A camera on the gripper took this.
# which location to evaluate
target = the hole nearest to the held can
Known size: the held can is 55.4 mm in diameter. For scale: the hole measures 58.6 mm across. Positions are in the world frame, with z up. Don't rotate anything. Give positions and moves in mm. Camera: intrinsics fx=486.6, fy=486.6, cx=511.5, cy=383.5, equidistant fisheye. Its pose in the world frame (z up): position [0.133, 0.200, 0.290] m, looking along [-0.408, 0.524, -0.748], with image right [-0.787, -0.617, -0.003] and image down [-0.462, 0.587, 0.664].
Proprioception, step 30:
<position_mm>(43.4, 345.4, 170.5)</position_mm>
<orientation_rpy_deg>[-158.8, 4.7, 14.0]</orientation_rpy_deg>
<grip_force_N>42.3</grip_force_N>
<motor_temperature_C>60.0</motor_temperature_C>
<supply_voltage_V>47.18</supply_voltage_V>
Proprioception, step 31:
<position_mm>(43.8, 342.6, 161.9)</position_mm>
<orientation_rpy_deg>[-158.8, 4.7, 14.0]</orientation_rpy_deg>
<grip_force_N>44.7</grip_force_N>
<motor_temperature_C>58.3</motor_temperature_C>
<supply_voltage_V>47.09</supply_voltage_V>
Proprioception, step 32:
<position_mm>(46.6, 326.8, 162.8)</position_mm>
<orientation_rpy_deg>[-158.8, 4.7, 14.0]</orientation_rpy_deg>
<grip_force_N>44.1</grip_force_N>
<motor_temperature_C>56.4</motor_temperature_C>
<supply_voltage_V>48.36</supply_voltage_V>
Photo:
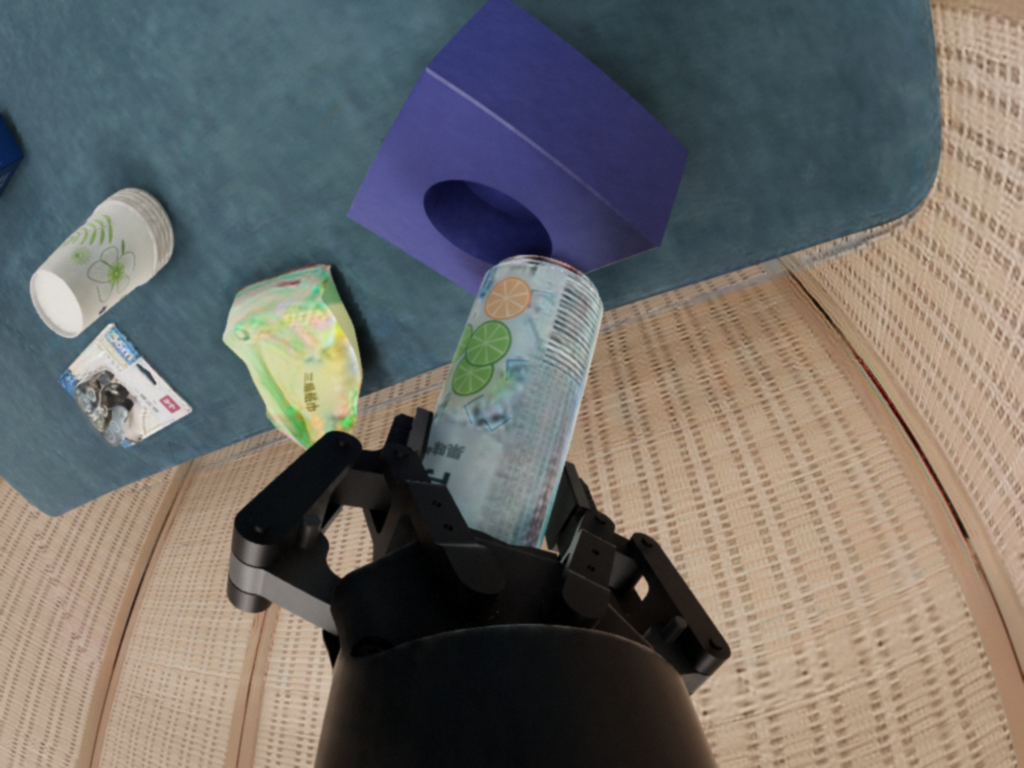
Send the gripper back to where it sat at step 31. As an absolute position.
(43.8, 342.6, 161.9)
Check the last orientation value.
[-158.8, 4.7, 14.0]
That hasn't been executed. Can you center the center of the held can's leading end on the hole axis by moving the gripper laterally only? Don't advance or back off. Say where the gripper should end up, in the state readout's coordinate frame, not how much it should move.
(85.5, 321.5, 167.1)
